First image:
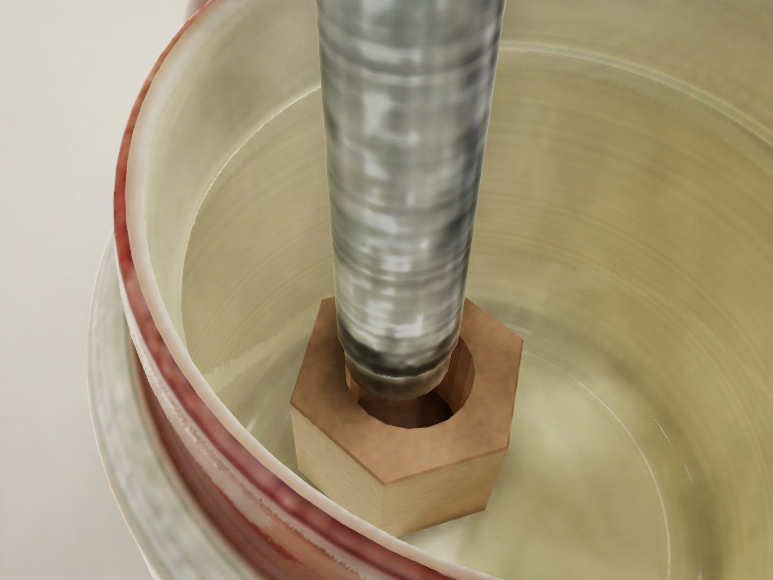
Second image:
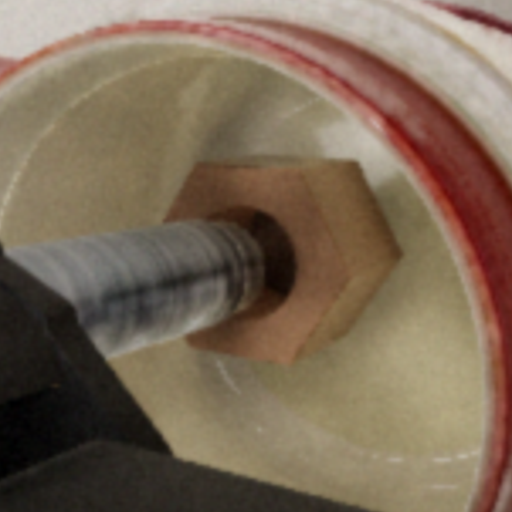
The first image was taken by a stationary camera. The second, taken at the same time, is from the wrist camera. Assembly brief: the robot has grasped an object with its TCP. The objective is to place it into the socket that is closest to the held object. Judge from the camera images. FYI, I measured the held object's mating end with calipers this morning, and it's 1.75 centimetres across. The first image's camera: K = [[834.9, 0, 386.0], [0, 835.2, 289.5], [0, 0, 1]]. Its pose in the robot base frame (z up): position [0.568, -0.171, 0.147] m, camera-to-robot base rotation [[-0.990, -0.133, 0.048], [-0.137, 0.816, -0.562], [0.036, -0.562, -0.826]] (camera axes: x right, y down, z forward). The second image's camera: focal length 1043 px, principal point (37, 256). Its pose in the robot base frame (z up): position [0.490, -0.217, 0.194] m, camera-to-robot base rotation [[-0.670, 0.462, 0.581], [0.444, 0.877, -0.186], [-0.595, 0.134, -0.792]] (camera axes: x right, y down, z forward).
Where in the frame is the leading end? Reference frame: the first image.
(397, 360)
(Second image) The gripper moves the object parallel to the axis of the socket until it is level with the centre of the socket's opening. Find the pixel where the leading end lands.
(229, 265)
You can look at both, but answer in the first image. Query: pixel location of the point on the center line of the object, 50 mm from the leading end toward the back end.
(406, 103)
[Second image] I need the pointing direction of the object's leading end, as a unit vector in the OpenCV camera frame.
[0.64, -0.11, 0.76]
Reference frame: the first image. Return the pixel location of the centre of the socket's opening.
(410, 368)
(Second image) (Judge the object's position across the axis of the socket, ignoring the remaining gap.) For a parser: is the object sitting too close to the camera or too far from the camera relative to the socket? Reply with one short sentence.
It is too far from the camera.
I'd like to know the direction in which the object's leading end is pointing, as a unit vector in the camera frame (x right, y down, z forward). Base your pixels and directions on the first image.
[-0.01, 0.60, 0.80]
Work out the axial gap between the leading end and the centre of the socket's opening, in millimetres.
0.9 mm
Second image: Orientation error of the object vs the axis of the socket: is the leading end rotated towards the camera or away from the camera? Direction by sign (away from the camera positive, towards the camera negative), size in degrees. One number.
-2
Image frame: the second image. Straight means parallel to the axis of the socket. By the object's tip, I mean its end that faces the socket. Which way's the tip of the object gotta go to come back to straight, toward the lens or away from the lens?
Away
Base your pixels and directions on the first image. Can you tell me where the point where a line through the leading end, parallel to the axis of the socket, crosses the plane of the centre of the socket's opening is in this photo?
(397, 363)
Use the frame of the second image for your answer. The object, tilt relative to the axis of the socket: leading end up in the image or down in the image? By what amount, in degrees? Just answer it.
down, 2°
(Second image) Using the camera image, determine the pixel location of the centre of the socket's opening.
(240, 263)
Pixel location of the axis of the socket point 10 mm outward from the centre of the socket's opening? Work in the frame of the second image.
(213, 272)
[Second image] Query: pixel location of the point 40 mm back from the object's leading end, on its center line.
(83, 299)
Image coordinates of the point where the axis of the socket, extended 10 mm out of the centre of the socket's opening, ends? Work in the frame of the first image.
(414, 334)
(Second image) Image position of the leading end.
(226, 266)
